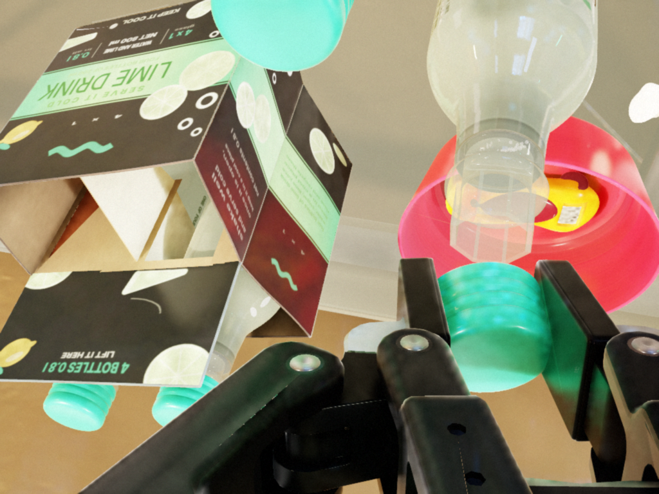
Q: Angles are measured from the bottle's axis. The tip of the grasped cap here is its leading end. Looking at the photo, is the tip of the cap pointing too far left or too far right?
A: It's pointing too far left.

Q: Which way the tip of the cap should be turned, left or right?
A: It should be turned to the right.

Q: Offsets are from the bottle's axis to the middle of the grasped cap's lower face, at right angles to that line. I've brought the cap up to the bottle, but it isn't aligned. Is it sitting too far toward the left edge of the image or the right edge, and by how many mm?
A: The left edge, 0.8 mm

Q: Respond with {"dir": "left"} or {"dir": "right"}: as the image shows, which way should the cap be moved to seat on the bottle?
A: {"dir": "right"}

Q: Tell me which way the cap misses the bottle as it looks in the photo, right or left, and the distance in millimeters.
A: Left, 0.8 millimeters

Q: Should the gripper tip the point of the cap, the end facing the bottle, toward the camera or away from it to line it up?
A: Toward the camera

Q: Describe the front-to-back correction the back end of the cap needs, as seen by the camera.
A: Leaning away from the camera

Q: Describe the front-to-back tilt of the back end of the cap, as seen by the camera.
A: Leaning toward the camera

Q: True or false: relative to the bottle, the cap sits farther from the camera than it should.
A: False

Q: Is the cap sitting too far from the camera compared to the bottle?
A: No

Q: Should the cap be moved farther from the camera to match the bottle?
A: Yes
